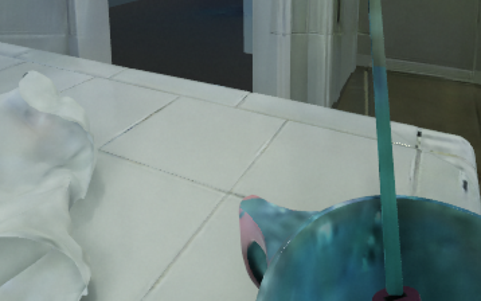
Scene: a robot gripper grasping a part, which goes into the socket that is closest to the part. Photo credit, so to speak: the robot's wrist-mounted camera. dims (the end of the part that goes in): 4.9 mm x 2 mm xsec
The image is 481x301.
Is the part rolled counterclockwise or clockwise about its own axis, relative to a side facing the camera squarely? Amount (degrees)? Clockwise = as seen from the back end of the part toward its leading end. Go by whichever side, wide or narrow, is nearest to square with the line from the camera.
Can't tell exactly from this view: somewhere between 6° clockwise and 31° counterclockwise. I'd look again from closer, or from another side.

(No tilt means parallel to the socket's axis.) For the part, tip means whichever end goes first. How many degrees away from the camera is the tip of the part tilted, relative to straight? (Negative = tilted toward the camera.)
-8°

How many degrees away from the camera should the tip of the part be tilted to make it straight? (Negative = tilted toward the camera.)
8°

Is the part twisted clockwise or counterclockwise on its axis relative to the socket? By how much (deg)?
Unclear from this view: somewhere between 18° clockwise and 20° counterclockwise. A closer look or another angle would help.

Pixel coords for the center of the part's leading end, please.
[395, 294]

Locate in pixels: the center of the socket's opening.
[395, 296]

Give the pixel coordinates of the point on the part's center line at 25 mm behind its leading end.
[387, 195]

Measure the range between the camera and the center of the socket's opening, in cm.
14.6 cm

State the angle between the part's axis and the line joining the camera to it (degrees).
76

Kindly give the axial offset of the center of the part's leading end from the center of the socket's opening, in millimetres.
0.6

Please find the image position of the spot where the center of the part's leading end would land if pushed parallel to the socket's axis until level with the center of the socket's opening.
[395, 297]
